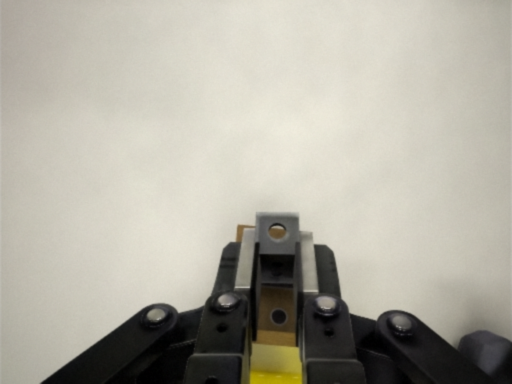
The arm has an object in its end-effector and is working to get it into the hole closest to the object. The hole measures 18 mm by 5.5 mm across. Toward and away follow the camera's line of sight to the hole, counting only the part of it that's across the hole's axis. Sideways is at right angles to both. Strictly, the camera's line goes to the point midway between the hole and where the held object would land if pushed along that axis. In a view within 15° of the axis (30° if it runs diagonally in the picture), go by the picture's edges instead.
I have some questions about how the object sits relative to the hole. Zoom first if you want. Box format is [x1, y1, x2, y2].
[230, 210, 330, 310]
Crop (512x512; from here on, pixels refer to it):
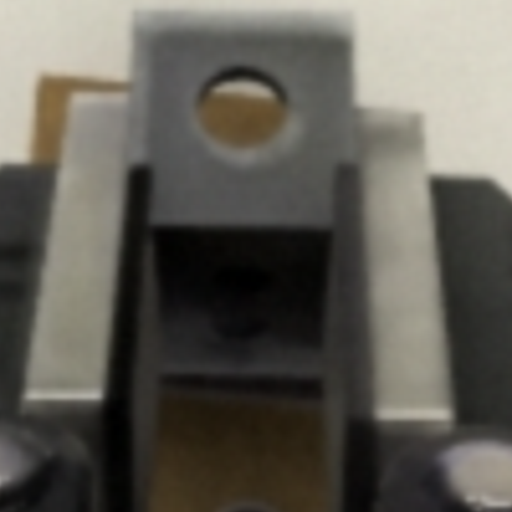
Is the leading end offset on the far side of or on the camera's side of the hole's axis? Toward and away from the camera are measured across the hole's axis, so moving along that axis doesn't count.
camera's side
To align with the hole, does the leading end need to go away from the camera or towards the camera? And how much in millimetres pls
1.3 mm away
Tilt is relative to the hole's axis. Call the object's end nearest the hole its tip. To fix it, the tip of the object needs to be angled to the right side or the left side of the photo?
It needs to be angled to the left side.
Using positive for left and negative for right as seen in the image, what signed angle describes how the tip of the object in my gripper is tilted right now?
-8.1°
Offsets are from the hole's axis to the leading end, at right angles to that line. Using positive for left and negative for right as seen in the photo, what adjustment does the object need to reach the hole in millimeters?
-1.2 mm
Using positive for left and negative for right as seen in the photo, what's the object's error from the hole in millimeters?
+1.2 mm
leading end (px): (240, 356)
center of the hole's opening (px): (256, 361)
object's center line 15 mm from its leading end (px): (240, 276)
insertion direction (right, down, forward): [-0.11, 0.54, 0.83]
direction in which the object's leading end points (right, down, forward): [0.04, 0.55, 0.83]
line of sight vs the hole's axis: 23.1°
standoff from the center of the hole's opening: 2.5 mm
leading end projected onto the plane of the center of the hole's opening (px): (235, 368)
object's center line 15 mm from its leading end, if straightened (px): (272, 279)
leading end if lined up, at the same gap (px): (261, 349)
